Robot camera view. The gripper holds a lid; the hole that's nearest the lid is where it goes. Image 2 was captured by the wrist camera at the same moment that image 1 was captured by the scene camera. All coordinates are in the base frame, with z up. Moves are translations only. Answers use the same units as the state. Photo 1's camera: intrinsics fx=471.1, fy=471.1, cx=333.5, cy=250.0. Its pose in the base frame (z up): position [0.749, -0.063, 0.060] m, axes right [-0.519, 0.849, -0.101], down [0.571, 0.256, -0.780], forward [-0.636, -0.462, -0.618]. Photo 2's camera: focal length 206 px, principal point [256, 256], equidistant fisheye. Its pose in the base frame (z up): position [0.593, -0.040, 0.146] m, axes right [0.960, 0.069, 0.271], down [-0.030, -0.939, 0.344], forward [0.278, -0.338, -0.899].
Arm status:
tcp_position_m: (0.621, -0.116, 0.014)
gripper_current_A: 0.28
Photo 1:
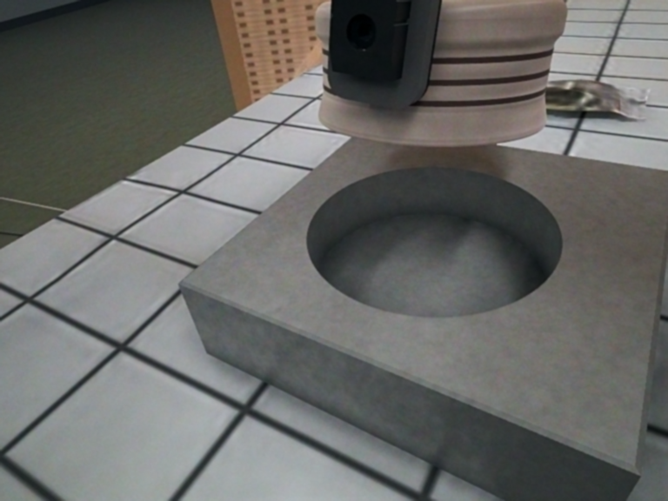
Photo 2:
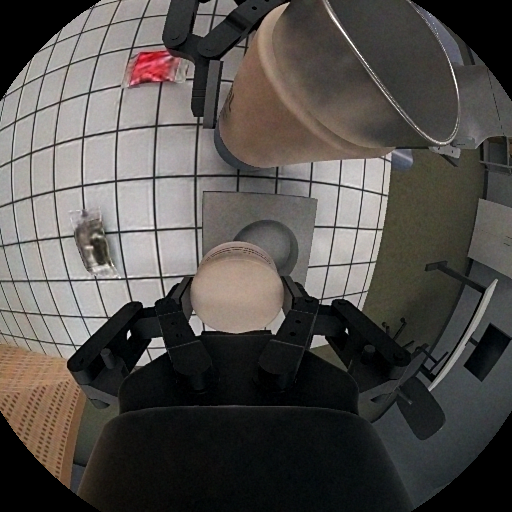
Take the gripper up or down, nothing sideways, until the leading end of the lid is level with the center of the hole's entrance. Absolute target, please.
(0.621, -0.116, -0.004)
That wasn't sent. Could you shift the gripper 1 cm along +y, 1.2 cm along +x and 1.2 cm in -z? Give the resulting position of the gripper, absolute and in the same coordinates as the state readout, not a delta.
(0.633, -0.106, 0.002)
